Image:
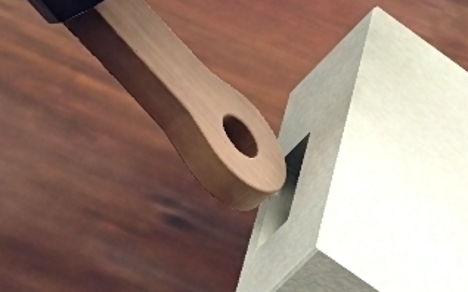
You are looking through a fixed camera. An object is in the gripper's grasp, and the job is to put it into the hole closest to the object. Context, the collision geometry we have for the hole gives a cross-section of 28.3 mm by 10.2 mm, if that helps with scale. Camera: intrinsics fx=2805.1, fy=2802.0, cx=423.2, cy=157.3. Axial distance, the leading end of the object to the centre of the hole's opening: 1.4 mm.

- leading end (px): (272, 192)
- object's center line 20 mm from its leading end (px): (200, 116)
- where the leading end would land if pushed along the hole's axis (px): (277, 196)
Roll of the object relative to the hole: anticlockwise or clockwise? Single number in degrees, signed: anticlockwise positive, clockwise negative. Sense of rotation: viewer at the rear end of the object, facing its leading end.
5
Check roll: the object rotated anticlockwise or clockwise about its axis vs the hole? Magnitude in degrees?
5 degrees anticlockwise
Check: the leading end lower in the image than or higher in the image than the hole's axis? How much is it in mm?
1.5 mm lower
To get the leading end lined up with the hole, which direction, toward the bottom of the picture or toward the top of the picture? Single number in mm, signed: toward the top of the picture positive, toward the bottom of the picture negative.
1.5
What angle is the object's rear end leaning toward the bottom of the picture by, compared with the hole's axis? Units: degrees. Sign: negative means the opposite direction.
-12
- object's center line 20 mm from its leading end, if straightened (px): (186, 132)
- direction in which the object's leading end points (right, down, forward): [0.65, 0.71, 0.27]
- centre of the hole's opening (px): (283, 190)
